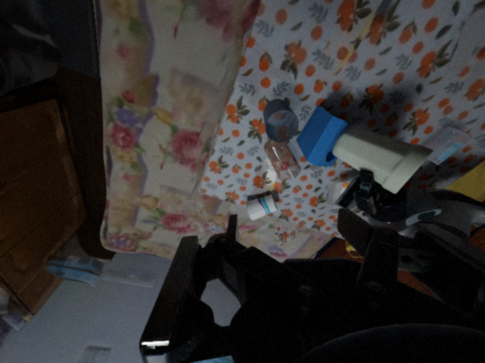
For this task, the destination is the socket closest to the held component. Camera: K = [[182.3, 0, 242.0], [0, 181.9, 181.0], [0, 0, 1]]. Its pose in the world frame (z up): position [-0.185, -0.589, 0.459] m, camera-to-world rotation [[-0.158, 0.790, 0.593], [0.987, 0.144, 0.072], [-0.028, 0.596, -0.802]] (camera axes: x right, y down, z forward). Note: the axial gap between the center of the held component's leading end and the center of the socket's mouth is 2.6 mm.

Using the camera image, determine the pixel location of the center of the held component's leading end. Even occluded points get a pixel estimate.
[341, 140]

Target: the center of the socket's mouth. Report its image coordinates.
[336, 148]

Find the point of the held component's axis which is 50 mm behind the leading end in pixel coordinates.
[365, 151]

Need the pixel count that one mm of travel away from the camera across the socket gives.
0.1

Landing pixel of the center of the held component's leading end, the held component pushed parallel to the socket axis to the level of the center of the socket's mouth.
[340, 140]

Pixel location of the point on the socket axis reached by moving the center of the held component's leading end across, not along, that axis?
[337, 148]

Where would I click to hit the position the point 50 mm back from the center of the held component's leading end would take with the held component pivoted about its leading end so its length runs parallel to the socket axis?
[365, 151]

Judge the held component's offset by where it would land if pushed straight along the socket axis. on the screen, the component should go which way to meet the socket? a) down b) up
a

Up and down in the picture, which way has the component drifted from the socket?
Up

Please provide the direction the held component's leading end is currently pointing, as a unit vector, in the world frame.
[0.00, -0.65, -0.76]

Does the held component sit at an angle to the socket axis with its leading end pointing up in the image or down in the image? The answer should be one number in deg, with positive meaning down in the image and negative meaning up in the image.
0

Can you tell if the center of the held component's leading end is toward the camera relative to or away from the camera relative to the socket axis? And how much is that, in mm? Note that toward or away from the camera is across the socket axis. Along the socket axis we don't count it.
Hard to tell from this view: somewhere between 25 mm toward and 4 mm away. I'd look again from closer, or from another side.

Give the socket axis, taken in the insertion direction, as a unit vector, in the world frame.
[0.00, -0.66, -0.75]
